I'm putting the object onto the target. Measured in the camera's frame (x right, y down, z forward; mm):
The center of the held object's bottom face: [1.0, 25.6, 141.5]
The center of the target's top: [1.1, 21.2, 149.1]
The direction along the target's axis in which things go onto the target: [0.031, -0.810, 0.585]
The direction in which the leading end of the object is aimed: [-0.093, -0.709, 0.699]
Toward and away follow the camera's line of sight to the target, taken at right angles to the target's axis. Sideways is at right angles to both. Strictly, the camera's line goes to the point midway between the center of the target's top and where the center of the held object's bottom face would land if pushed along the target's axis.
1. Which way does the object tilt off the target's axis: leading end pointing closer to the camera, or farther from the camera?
farther
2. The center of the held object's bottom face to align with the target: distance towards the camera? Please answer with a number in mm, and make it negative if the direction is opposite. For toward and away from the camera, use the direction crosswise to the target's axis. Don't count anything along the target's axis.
-3.6
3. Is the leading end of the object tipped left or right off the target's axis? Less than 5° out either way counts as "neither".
left
